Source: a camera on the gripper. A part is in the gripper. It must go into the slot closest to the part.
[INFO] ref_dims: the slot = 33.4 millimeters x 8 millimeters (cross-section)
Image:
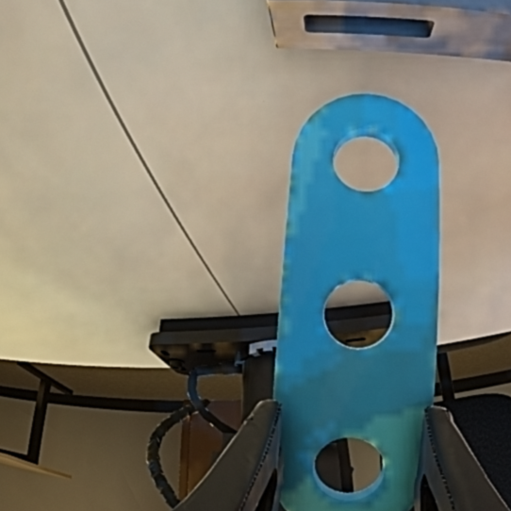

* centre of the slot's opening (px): (368, 25)
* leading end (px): (367, 98)
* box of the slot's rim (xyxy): [303, 14, 435, 38]
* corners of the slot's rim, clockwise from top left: (303, 14), (435, 20), (429, 38), (305, 32)
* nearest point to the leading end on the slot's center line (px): (368, 88)
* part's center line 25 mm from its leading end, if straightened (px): (366, 195)
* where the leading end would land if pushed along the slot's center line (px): (368, 36)
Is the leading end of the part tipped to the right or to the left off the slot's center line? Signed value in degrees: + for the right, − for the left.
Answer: 0.9
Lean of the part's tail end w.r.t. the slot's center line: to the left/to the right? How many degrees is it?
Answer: 0.9° left
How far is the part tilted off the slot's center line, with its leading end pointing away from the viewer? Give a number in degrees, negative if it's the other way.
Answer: 0.7
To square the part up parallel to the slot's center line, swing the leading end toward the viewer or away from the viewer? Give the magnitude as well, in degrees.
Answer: 0.7° toward
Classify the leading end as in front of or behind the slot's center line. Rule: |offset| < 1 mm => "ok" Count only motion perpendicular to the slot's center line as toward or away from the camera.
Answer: behind
